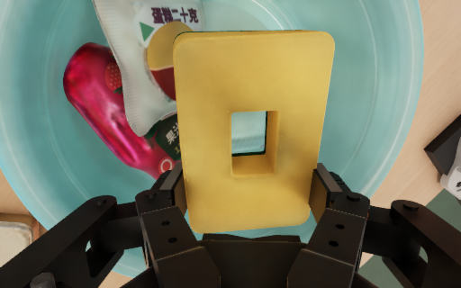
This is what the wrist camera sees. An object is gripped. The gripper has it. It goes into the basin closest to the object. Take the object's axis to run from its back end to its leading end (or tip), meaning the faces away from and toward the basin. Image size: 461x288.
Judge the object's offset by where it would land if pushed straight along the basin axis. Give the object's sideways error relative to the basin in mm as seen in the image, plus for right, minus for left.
+1 mm
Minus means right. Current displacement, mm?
-1 mm
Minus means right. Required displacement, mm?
1 mm
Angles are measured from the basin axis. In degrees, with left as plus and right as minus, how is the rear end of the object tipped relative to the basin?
+6.9°
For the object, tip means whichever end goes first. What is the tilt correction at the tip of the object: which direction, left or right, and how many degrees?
Left, 6.9°
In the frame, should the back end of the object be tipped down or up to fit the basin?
up
